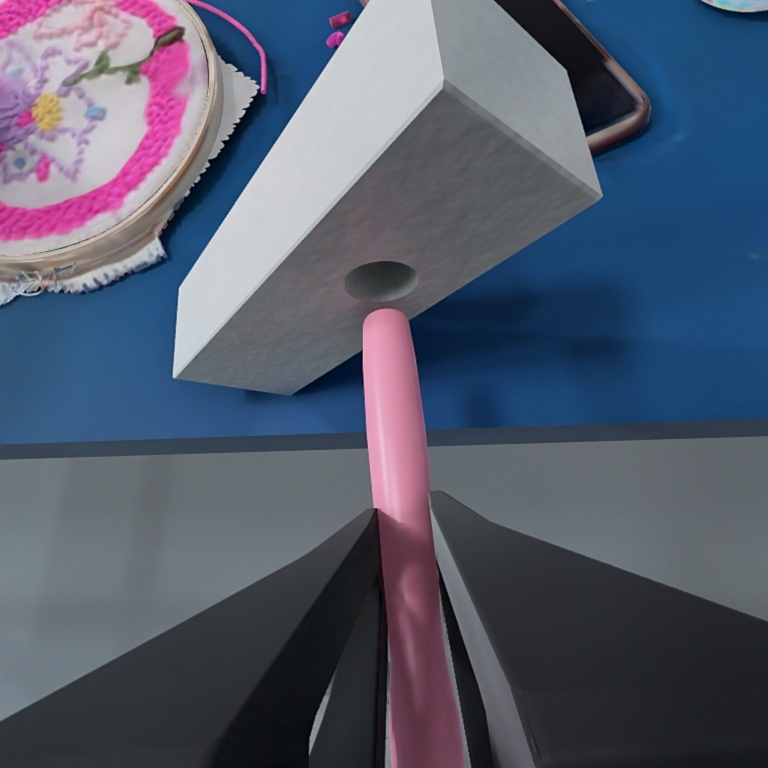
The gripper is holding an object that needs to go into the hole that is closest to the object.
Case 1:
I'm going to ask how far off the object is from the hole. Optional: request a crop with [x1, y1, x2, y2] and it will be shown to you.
[250, 200, 550, 500]
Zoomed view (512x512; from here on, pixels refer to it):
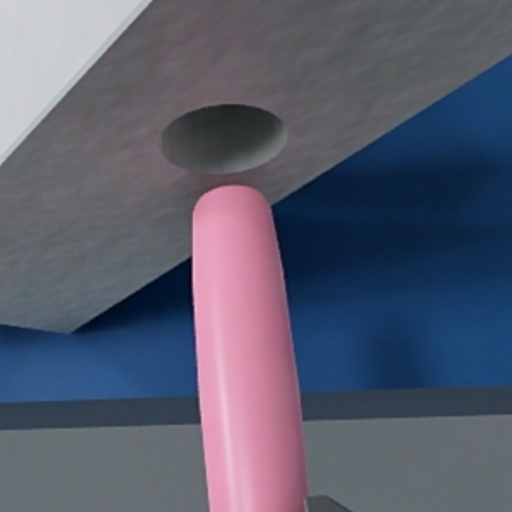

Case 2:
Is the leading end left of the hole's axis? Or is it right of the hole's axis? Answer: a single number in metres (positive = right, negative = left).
0.000

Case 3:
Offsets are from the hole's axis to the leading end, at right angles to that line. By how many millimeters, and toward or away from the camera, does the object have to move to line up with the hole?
11 mm toward the camera.

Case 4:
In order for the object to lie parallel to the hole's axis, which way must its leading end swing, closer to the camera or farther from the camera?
Closer

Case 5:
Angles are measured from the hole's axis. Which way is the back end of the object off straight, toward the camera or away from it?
Toward the camera, by 5°.

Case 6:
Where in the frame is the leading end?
(231, 204)

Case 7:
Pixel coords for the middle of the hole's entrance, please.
(223, 141)

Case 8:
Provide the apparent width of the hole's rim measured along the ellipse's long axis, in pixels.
129 px

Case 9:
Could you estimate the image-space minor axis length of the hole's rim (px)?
69 px

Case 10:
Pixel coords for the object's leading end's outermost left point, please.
(192, 208)

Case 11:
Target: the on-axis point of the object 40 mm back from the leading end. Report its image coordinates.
(256, 465)

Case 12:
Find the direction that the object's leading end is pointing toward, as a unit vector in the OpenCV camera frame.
[-0.08, -0.91, 0.41]

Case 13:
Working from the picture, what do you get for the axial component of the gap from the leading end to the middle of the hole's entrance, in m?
0.004 m

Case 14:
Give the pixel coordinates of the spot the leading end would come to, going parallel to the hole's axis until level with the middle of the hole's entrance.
(228, 181)

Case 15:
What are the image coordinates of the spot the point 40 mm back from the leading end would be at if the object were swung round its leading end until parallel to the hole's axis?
(255, 470)

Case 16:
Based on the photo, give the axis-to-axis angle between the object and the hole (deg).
5°
